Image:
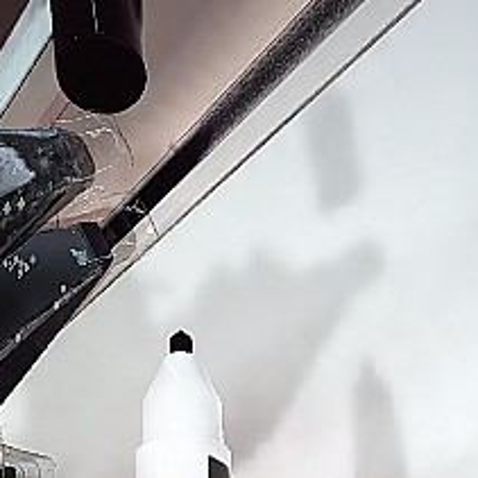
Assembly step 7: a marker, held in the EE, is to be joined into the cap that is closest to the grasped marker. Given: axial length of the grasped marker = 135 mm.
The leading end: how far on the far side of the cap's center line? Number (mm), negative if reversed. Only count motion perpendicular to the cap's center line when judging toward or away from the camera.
+12
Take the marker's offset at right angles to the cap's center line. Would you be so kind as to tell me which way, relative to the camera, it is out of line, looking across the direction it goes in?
Away from the camera
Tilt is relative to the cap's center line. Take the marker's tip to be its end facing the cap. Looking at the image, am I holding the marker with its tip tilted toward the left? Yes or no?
No
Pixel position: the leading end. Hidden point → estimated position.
(180, 329)
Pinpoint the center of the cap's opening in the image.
(102, 77)
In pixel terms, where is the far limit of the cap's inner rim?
(107, 111)
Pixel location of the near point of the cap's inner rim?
(96, 38)
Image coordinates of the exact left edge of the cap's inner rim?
(61, 78)
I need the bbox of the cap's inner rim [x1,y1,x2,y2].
[60, 38, 142, 111]
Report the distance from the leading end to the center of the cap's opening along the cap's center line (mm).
41 mm
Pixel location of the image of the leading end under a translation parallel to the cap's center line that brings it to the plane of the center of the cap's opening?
(156, 133)
